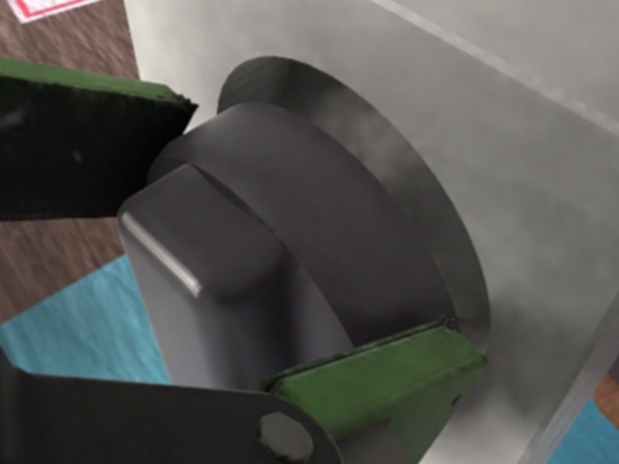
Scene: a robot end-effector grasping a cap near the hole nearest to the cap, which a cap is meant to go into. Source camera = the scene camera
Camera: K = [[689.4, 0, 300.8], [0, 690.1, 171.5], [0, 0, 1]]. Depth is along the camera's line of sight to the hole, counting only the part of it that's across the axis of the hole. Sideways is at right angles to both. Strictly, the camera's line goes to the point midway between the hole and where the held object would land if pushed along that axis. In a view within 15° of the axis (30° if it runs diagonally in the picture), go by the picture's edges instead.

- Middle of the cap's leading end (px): (322, 259)
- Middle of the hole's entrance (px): (333, 228)
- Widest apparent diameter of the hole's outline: 385 px
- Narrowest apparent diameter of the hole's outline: 183 px
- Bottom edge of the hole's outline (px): (449, 382)
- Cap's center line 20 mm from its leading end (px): (233, 327)
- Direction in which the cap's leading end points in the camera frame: [0.74, -0.49, 0.46]
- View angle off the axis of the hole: 62°
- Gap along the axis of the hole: 1.9 mm
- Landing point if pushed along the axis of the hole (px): (330, 253)
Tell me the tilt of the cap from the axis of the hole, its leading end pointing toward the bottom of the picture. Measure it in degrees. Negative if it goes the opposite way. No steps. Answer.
0
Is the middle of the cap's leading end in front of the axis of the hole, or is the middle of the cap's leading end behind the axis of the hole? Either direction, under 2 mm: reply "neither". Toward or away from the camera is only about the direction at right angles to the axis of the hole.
Behind
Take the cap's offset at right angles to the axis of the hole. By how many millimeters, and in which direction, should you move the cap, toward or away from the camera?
6.4 mm toward the camera
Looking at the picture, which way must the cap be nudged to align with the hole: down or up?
Up
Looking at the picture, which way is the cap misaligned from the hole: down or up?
Down
